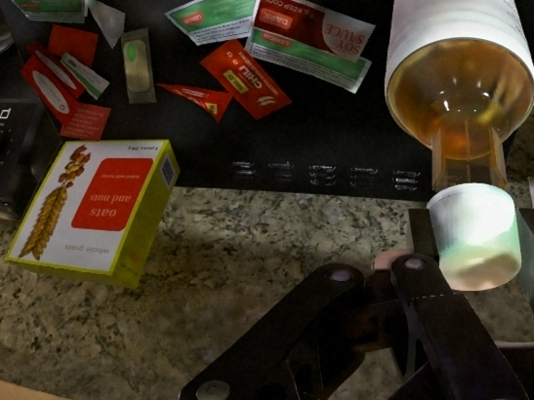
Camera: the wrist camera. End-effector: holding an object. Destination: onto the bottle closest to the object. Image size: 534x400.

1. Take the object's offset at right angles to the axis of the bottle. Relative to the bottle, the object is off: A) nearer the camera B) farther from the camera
B
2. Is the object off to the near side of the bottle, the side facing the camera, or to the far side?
far
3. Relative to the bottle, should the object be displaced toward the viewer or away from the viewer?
Toward the viewer
